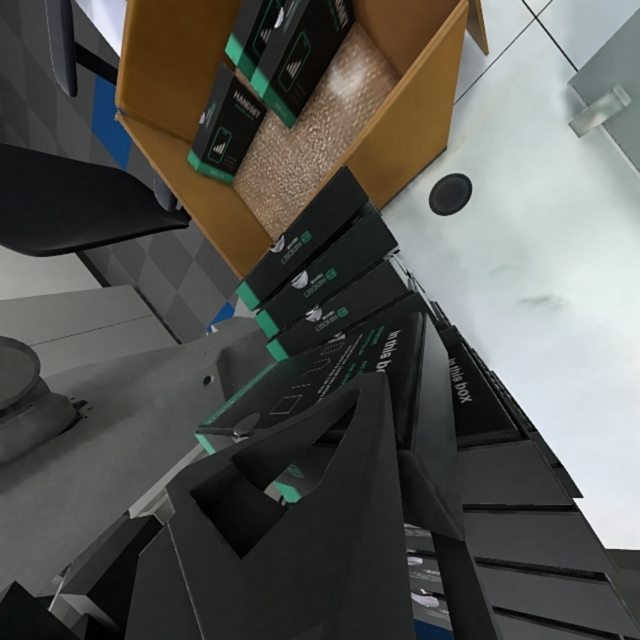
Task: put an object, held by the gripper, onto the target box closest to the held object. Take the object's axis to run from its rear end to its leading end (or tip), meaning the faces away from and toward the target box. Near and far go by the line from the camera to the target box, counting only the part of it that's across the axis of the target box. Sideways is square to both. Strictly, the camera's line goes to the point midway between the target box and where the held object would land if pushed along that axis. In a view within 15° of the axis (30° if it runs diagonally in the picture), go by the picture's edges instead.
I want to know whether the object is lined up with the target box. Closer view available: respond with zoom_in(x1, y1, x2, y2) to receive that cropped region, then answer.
zoom_in(200, 150, 480, 430)
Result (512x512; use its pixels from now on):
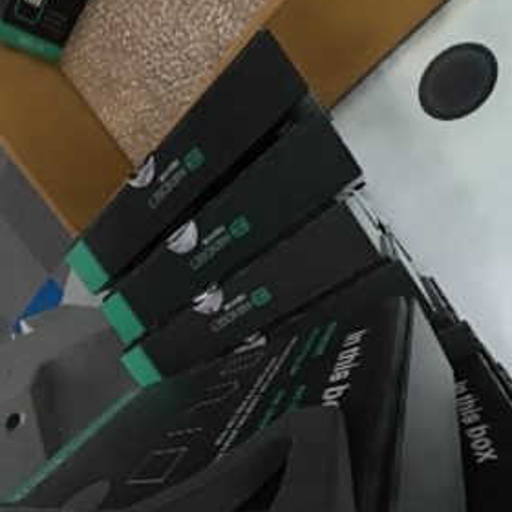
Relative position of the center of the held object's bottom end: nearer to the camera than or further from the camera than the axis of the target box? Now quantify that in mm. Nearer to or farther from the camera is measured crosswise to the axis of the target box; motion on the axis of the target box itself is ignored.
2 mm nearer
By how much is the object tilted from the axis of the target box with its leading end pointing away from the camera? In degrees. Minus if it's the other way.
-9
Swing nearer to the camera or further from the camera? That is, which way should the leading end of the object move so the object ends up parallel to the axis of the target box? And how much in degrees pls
9 degrees further
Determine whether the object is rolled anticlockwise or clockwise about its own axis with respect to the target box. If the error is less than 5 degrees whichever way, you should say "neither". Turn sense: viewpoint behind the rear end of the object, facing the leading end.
clockwise
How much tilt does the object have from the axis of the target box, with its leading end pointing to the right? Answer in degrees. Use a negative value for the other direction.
2
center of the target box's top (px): x=266, y=365
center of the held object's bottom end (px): x=243, y=382
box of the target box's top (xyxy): [153, 255, 439, 435]
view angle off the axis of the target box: 31 degrees
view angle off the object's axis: 45 degrees
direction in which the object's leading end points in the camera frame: [0.47, -0.41, 0.78]
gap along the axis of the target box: 33 mm
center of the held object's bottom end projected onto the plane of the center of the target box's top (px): x=260, y=358
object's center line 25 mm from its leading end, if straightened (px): x=228, y=406
